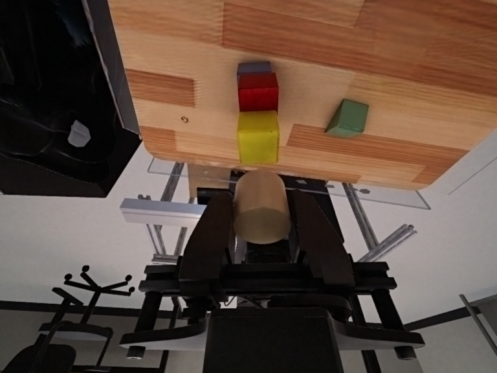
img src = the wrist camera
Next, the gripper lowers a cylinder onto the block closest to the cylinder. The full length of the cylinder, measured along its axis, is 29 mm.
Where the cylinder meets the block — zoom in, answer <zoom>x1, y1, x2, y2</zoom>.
<zoom>190, 120, 340, 270</zoom>
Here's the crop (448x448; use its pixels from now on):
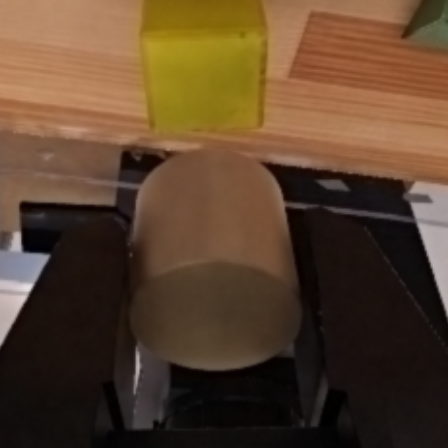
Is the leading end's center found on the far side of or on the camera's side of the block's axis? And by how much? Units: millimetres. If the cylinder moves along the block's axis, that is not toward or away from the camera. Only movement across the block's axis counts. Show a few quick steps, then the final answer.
Leading end at [209, 206], block at [204, 87]
Gap along the axis ≈ 36.1 mm
Pushed straight on, it lands at [206, 96]
Its miss has a component of 8.6 px away from the camera
Scale that way ≈ 3.4 px/mm
Offset = 8.6 / 3.4 = 2.5 mm
Final answer: Far side, 2.5 mm
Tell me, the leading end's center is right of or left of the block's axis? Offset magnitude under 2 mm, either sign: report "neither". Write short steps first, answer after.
Leading end at [209, 206], block at [204, 87]
Gap along the axis ≈ 36.1 mm
Pushed straight on, it lands at [206, 96]
Its miss has a component of 1.9 px right
Scale that way ≈ 4.21 px/mm
Offset = 1.9 / 4.21 = 0.5 mm
Final answer: neither
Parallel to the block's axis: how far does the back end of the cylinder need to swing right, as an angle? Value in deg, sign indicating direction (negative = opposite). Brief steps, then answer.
Leading end at [209, 206]
20 mm back along its center line: [212, 280]
If it were straight, that would be at [211, 288]
The difference has a component of 1.9 px right
At about 5.67 px/mm, that's 1.9 / 5.67 = 0.3 mm
Its back end leans asin(0.3 / 20) = 1° that way, so its leading end points left
Final answer: -1
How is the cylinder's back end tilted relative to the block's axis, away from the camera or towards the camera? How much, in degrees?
Towards, 6°
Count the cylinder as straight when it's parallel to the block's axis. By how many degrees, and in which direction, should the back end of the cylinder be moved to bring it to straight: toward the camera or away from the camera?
6°, away from the camera
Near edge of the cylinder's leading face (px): [207, 147]
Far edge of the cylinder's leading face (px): [210, 256]
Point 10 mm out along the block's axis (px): [204, 114]
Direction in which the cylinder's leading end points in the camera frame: [0.01, -0.65, 0.76]
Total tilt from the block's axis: 6°
